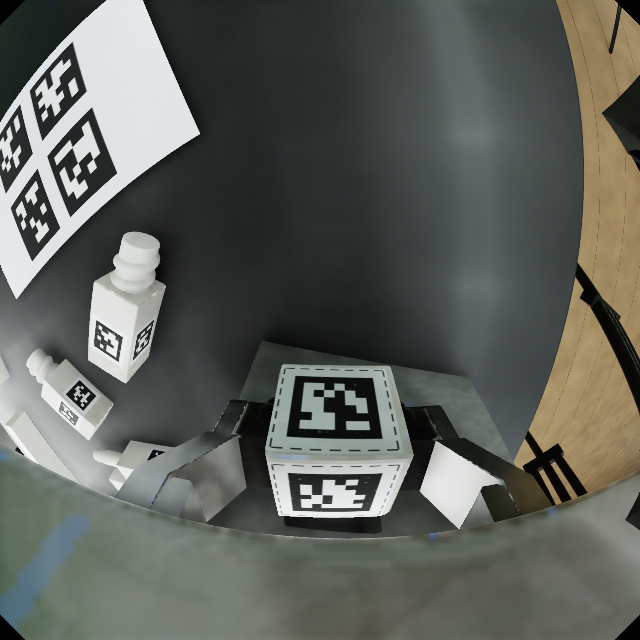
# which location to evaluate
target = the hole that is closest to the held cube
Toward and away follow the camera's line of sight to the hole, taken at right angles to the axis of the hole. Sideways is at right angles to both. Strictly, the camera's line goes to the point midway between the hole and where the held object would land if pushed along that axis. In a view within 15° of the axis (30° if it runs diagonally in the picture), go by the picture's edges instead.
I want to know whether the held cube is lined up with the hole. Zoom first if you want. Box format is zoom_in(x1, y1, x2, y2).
zoom_in(210, 340, 440, 570)
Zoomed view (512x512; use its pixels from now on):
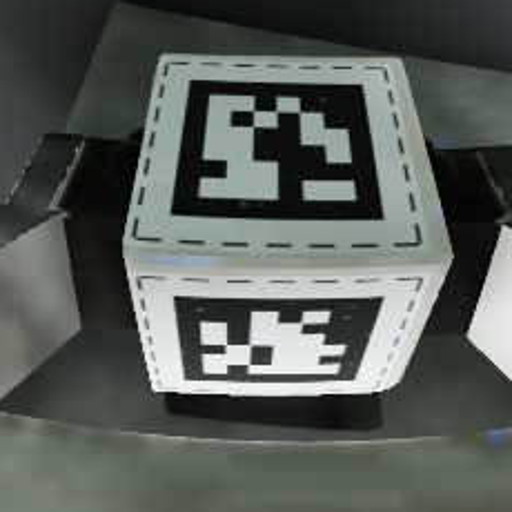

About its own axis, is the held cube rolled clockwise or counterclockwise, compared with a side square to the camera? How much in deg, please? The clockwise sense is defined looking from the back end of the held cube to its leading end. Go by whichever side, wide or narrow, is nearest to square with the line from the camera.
5° counterclockwise

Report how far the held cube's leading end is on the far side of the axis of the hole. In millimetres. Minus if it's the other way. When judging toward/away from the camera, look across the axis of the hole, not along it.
-4.5

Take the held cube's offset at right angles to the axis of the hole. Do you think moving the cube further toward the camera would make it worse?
Yes

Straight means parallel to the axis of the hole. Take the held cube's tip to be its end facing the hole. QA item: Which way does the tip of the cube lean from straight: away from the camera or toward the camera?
The tip leans 6° away from the camera.

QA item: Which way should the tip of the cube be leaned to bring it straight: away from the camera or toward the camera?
The tip should be leaned 6° toward the camera.

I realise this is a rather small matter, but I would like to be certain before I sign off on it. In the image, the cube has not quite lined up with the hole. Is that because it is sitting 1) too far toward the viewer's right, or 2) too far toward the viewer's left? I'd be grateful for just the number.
2

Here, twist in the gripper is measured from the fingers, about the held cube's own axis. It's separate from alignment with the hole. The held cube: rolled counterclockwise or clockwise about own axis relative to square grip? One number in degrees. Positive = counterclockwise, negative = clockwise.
1

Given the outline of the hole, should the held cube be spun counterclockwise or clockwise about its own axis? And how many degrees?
2° clockwise

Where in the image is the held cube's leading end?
(272, 295)

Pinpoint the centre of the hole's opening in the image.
(277, 334)

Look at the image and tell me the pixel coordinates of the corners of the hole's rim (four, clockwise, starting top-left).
(184, 241), (366, 265), (383, 431), (162, 412)

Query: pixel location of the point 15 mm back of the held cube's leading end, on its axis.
(278, 229)

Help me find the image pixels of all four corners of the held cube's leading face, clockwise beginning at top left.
(170, 206), (371, 209), (398, 393), (148, 393)

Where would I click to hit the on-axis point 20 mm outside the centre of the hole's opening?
(312, 260)

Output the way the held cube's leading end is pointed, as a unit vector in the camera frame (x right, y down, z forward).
[-0.02, 0.87, 0.49]

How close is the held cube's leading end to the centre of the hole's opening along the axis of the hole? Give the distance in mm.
15.2 mm

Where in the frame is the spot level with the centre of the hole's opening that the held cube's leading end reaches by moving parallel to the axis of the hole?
(249, 348)

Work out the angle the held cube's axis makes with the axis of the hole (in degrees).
11

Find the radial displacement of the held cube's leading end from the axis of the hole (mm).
5.3
